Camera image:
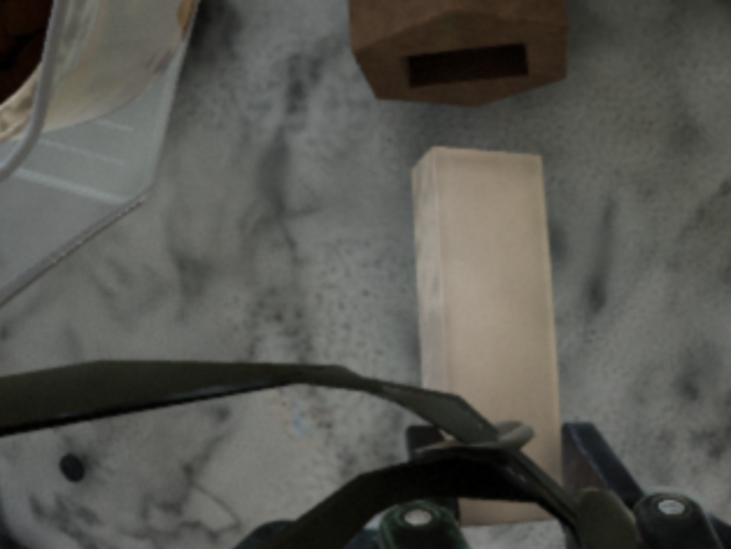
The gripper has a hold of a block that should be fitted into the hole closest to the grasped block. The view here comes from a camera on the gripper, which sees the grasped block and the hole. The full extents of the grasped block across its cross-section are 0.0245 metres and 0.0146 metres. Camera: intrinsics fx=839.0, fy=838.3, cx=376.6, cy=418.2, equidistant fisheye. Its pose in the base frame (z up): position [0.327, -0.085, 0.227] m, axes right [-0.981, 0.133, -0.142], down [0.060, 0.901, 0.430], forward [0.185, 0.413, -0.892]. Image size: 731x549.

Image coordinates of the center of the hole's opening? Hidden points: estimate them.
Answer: [465, 65]

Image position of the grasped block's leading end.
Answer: [475, 161]

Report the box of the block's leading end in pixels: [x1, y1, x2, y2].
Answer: [410, 145, 542, 176]

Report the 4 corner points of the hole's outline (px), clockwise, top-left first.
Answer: [397, 57], [526, 42], [528, 75], [410, 88]

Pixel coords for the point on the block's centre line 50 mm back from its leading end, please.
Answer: [490, 396]

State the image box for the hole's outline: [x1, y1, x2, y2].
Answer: [397, 42, 528, 88]

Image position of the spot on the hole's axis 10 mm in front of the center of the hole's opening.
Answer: [470, 107]

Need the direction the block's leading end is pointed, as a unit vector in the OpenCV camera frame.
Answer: [-0.04, -1.00, 0.04]

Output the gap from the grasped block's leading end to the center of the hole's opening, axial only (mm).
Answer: 21 mm

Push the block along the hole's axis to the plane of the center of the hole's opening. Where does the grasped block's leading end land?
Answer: [465, 71]

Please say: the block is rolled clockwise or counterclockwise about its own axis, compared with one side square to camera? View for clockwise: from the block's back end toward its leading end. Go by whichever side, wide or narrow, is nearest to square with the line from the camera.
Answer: clockwise

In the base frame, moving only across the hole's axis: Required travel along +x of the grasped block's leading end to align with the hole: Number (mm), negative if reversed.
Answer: 0

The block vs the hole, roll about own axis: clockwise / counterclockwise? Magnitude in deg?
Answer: clockwise, 26°

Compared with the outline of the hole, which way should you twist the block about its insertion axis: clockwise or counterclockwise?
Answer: Twist it counterclockwise.

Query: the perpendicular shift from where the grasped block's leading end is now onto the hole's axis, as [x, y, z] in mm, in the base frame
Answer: [-0.2, -1.3, 2.7]

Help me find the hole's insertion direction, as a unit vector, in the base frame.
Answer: [0.01, -0.90, -0.44]

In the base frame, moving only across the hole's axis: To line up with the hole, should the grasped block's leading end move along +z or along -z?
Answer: +z

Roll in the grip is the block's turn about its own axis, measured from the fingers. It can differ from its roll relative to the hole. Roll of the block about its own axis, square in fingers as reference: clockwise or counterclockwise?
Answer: clockwise

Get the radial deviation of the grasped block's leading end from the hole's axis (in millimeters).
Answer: 3 mm
